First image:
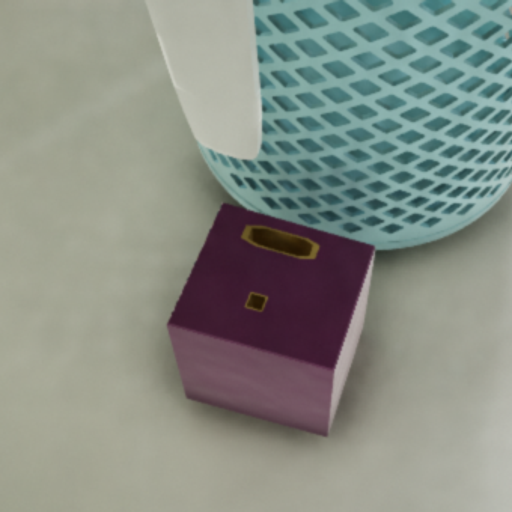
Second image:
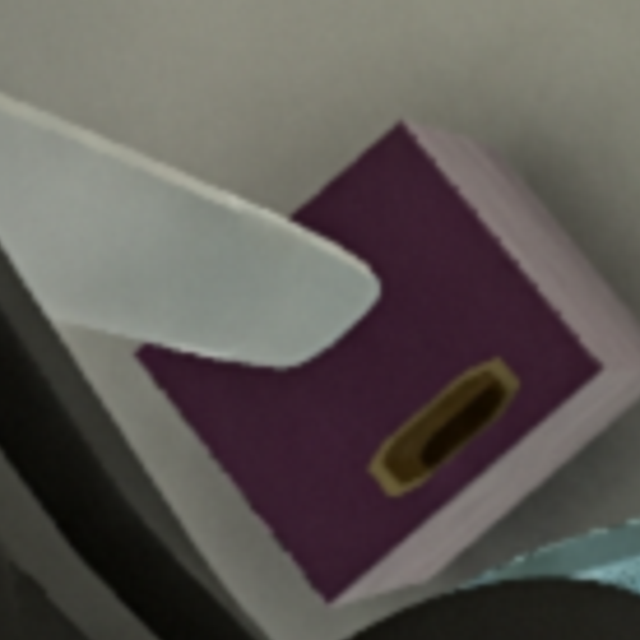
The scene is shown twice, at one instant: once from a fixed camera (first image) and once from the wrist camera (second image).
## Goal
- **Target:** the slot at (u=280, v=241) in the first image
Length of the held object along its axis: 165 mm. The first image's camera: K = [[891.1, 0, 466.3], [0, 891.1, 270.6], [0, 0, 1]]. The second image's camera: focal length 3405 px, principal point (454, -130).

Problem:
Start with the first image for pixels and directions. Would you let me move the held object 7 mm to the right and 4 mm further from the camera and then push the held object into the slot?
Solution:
Not yet. Tilt the held object's back end 3° to the right and 10° further from the camera, pivoting on its leading end. Then make that move, and push it straight in.
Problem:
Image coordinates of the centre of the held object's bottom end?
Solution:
(230, 150)
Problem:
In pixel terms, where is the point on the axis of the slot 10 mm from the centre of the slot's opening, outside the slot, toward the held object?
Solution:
(279, 211)
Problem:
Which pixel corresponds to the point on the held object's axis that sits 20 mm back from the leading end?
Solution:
(213, 78)
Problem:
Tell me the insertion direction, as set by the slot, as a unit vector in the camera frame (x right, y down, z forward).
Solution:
[-0.17, 0.49, 0.85]
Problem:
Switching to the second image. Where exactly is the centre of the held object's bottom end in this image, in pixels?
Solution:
(338, 321)
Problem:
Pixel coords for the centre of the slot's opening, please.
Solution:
(444, 427)
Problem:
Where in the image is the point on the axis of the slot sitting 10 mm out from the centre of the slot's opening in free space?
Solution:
(414, 430)
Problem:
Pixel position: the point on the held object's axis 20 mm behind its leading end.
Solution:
(224, 279)
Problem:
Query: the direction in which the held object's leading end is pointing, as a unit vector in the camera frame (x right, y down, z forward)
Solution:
[0.34, 0.26, 0.90]
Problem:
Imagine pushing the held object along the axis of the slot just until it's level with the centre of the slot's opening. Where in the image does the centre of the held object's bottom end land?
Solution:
(445, 324)
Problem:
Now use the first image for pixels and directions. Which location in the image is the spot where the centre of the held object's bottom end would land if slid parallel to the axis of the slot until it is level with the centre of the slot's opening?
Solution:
(241, 262)
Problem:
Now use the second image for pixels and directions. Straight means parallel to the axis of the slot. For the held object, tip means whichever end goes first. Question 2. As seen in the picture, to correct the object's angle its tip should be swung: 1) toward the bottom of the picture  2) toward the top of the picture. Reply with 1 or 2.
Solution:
2
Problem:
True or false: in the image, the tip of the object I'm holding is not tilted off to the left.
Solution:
True
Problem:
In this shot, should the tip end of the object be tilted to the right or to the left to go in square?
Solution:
It should be tilted to the left.
